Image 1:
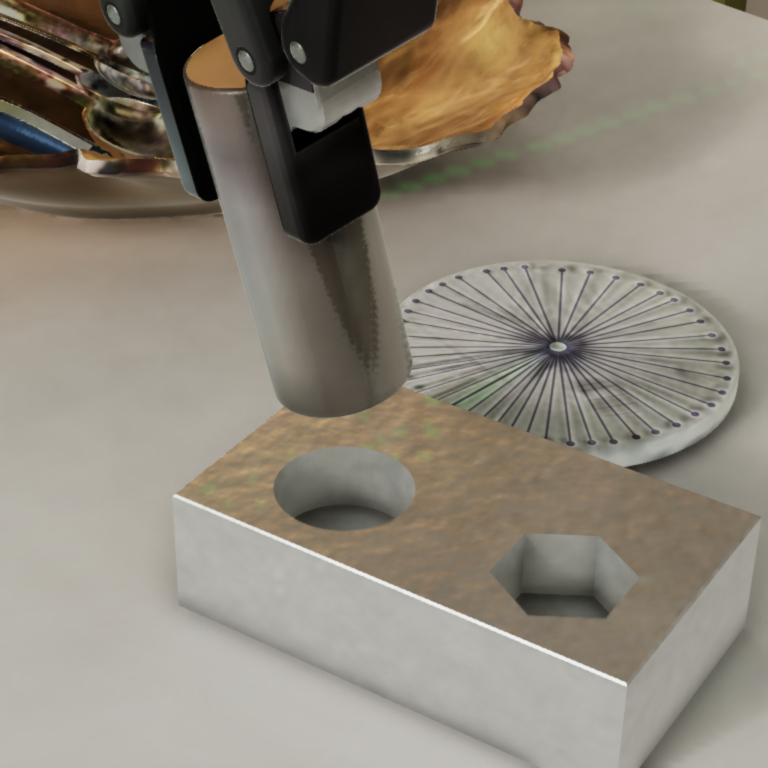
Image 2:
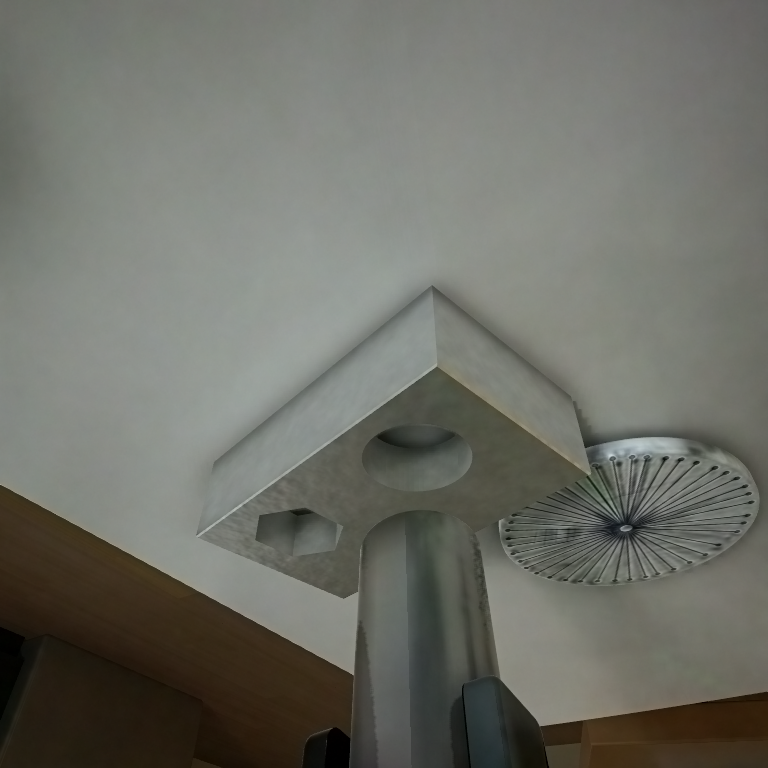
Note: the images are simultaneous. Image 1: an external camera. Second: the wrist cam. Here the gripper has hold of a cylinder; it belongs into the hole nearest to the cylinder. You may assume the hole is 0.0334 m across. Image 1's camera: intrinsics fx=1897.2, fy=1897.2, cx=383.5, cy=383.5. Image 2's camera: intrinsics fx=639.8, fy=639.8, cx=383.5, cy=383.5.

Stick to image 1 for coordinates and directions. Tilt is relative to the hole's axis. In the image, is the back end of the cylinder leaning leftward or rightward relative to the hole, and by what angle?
Leftward, 12.3°
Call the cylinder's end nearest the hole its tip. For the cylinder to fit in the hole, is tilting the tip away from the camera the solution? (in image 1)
No
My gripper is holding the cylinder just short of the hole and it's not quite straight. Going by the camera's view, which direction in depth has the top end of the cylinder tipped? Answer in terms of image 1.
Toward the camera
